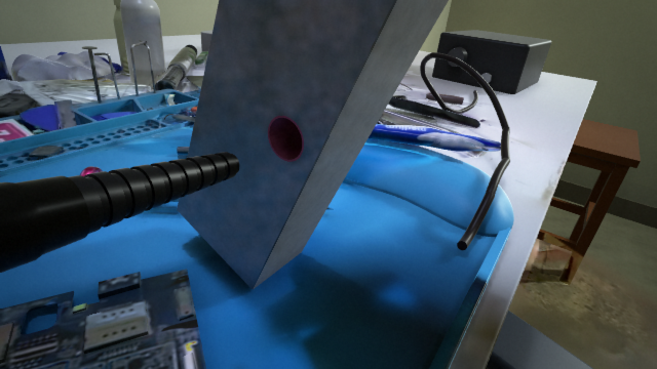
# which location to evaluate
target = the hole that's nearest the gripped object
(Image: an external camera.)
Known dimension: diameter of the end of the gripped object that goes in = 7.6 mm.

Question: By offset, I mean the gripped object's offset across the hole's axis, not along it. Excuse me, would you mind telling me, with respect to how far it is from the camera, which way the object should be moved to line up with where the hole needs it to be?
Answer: Nearer the camera
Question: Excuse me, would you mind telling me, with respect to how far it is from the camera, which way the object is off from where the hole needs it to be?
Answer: Too far from the camera
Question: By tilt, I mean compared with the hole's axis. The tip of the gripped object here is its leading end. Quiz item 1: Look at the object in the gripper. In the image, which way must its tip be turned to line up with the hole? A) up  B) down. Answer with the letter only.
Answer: A
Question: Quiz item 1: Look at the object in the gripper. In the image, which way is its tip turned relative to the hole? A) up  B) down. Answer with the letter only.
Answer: B
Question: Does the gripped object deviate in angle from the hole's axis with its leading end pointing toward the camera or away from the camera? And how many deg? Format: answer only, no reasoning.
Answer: away, 7°
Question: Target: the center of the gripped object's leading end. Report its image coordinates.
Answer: (232, 163)
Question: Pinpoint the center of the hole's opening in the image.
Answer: (285, 139)
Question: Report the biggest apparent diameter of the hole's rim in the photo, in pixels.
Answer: 43 px
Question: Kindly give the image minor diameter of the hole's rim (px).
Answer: 31 px
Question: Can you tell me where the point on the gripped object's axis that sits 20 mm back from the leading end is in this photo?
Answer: (158, 183)
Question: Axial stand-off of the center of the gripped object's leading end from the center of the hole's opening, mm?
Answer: 18.7 mm
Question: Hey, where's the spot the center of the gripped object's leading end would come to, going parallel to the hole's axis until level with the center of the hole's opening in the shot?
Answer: (283, 143)
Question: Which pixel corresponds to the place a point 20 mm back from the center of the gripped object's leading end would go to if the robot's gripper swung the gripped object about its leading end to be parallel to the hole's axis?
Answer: (155, 194)
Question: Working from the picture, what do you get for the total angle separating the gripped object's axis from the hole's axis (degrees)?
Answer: 9°
